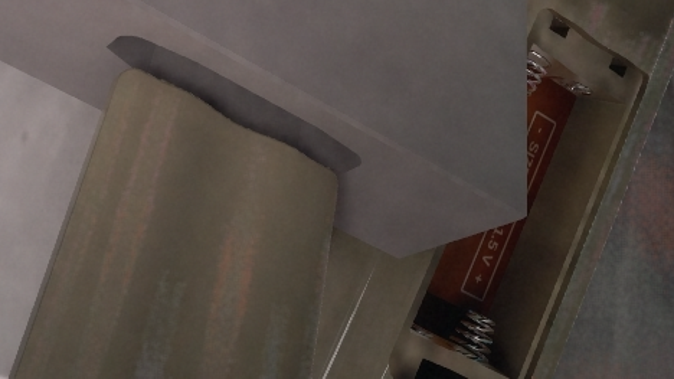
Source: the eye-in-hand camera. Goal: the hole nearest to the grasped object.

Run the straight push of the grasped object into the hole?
Yes. It's lined up and straight, so guide it straight in.
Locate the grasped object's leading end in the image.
(236, 112)
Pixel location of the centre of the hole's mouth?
(241, 107)
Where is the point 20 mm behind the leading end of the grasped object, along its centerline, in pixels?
(186, 328)
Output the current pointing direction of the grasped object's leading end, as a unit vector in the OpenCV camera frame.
[0.18, -0.75, 0.64]
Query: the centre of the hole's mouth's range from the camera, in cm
8.4 cm
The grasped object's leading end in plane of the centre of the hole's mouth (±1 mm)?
yes
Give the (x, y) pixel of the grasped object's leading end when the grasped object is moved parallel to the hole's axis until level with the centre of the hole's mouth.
(237, 108)
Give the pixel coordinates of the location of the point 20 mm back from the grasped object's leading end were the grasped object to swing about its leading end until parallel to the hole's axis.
(184, 328)
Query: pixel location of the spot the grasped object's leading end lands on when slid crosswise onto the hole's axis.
(240, 112)
